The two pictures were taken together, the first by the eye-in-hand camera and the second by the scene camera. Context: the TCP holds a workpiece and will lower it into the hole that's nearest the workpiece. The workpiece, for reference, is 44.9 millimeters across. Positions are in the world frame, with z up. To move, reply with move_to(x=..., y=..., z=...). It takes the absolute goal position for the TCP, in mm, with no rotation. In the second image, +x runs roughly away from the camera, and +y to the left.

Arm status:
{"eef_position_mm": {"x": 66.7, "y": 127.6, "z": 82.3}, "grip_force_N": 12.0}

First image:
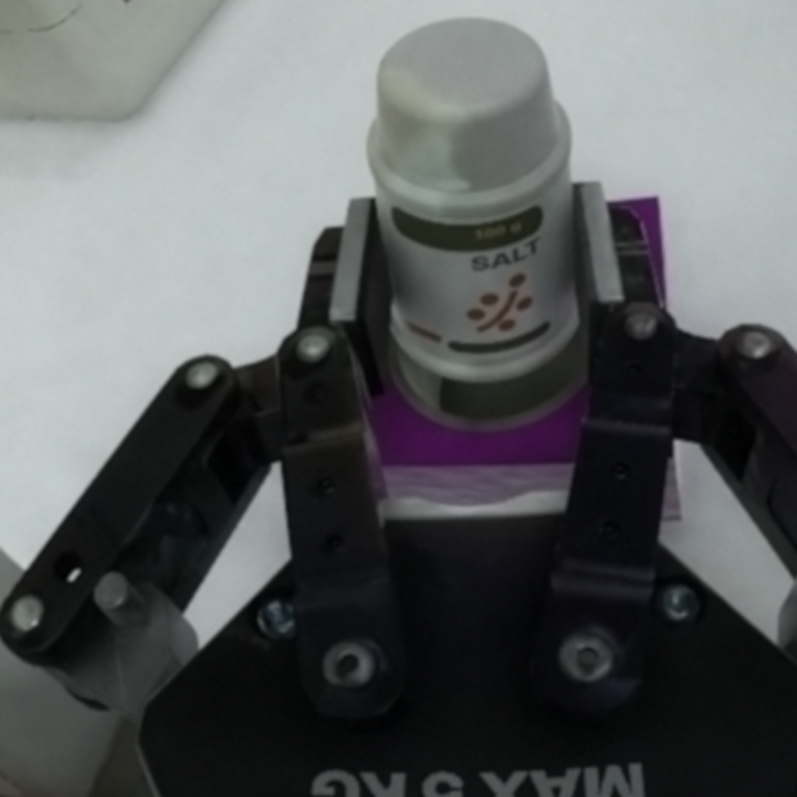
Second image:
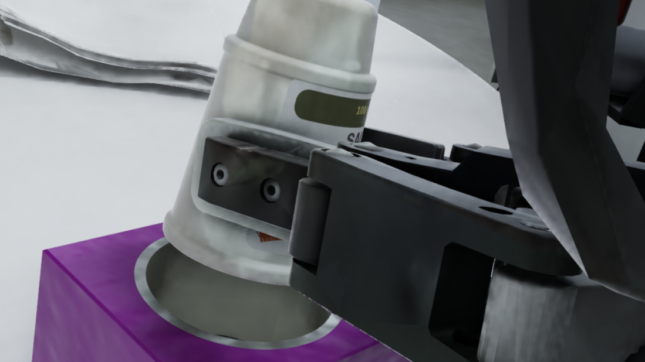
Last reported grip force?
12.0 N

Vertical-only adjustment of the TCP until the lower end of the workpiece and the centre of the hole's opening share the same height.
move_to(x=66.7, y=127.6, z=72.6)

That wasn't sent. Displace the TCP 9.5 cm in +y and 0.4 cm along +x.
move_to(x=70.7, y=222.6, z=82.3)
